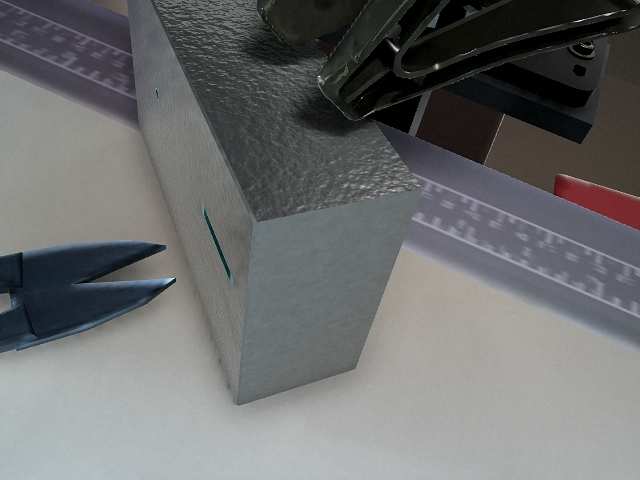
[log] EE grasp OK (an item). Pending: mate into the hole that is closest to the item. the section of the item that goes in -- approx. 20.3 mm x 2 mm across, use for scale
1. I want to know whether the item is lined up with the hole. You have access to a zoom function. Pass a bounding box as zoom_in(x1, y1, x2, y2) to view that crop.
zoom_in(0, 100, 310, 410)
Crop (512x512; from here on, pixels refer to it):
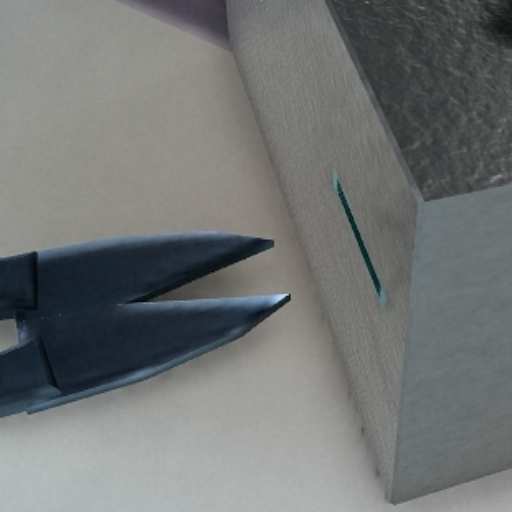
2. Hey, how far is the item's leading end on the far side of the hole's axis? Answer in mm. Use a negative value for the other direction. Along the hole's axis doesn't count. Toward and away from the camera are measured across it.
9.4
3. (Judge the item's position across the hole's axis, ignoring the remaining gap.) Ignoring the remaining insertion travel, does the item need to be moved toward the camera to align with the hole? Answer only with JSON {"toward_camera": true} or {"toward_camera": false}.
{"toward_camera": true}
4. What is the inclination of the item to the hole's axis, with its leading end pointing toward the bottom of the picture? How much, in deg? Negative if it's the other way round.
-1
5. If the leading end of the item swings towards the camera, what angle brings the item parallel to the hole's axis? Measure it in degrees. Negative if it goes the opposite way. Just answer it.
-1
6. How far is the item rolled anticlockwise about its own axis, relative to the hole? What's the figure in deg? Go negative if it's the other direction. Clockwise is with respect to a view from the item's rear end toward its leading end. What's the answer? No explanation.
-7
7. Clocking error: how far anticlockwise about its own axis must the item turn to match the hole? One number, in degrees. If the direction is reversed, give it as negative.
7
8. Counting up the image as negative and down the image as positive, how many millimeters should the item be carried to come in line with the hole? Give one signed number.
-2.4 mm
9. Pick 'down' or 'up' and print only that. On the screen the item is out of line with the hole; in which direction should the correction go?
up
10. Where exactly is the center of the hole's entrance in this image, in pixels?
[357, 236]
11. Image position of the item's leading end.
[282, 269]
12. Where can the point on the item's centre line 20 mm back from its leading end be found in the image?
[142, 303]
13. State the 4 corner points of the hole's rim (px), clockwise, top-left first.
[337, 177], [380, 285], [380, 299], [337, 192]
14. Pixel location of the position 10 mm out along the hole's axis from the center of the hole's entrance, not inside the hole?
[288, 251]
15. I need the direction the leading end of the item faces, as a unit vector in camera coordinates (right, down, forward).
[0.91, -0.23, 0.34]
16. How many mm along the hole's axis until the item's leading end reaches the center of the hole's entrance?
10.2 mm
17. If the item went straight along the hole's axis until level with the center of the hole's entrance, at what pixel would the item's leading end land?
[349, 255]
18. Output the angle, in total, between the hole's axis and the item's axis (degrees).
2
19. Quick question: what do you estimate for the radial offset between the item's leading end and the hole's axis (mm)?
9.8
